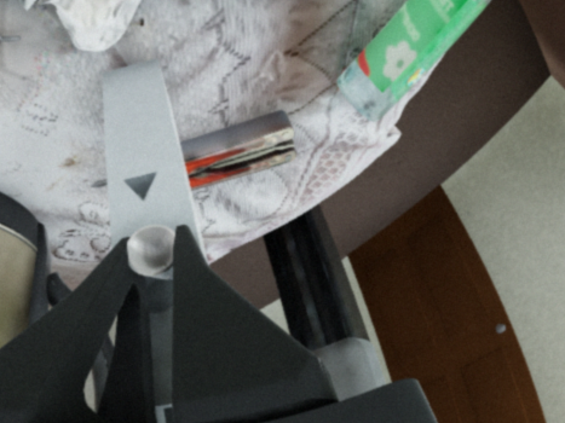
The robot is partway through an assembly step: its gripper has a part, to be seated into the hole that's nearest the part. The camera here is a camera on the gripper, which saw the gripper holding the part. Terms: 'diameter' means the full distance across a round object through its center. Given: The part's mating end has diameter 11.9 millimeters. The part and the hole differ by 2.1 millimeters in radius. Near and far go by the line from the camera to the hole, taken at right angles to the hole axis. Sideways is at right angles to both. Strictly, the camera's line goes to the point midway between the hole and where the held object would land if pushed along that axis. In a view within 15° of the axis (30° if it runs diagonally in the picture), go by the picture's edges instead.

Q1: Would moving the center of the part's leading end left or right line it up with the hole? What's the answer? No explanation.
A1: Left
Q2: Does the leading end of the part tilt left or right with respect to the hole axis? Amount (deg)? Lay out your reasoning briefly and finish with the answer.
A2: Leading end at (167, 271)
10 mm back along its center line: (160, 260)
If it were straight, that would be at (160, 258)
The difference has a component of 0.8 px left
At about 3.35 px/mm, that's 0.8 / 3.35 = 0.2 mm
Its rear end leans asin(0.2 / 10) = 1° that way, so its leading end points right
So: 1 degree right
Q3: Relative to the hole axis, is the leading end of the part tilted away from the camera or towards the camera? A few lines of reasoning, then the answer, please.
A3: If it were straight, the part would be seen about 26° from end-on
It's seen about 23° from end-on
Its rear end leans 26 - 23 = 3° towards the camera, so its leading end points away from the camera
So: Away
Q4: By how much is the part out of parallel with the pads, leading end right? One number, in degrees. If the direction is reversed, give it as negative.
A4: -2
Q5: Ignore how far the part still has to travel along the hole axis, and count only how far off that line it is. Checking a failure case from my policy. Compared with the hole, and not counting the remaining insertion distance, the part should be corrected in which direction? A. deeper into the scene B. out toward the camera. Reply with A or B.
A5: B
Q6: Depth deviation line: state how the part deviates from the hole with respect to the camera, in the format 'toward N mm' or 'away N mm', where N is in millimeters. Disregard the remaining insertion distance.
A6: away 3.2 mm
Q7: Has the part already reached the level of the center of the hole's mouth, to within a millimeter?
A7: Yes
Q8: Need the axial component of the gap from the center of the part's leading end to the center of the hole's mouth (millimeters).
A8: 0.6
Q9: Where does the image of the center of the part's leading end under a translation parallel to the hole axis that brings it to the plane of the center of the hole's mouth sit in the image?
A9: (167, 272)
